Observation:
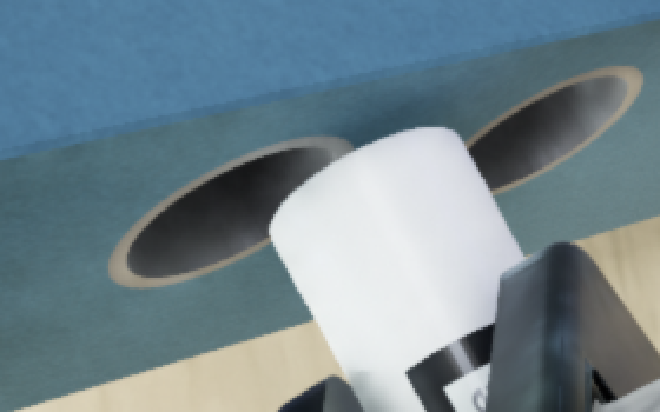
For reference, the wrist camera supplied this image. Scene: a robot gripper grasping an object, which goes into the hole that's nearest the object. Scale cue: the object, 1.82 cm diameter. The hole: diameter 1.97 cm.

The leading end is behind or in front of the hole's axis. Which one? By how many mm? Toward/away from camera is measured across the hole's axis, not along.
2.6 mm behind
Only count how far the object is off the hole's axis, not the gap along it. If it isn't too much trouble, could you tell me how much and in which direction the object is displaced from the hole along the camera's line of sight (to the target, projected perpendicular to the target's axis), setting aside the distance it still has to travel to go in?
2.6 mm away from the camera
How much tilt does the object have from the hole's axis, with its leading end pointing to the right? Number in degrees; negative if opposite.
+1
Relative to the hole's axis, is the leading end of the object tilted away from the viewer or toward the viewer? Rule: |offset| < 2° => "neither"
neither
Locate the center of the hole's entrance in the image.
(233, 214)
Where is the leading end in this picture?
(363, 183)
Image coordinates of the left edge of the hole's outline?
(129, 270)
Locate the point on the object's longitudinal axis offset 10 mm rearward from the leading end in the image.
(417, 283)
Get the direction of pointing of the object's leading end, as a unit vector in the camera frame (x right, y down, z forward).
[-0.46, -0.84, 0.30]
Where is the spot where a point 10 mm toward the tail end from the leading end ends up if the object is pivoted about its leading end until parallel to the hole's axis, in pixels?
(419, 282)
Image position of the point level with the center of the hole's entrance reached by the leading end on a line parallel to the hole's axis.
(351, 161)
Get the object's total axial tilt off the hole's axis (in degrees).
1
